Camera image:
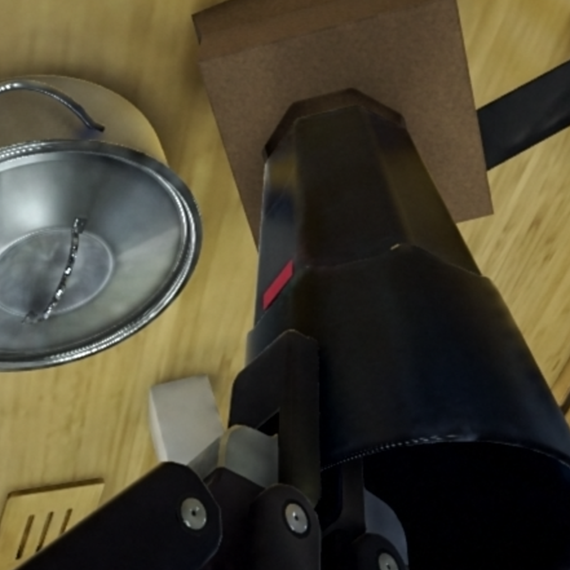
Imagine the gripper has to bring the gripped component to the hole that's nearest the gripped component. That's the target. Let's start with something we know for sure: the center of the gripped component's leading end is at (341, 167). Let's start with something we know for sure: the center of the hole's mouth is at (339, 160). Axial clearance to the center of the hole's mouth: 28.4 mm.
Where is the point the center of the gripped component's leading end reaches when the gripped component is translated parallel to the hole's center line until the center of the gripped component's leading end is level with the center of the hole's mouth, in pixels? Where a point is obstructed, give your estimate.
(334, 134)

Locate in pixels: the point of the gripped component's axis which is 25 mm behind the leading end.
(351, 213)

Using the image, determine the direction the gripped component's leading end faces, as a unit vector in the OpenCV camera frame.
[-0.09, -0.51, 0.85]

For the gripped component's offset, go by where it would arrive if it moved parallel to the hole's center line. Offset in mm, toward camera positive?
11 mm

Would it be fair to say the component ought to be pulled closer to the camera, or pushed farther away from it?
pushed

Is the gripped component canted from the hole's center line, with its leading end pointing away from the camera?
no

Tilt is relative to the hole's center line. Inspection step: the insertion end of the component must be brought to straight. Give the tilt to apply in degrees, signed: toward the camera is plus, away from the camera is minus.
-10.0°

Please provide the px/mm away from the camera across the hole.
2.3

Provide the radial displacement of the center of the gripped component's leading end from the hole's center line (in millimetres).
11
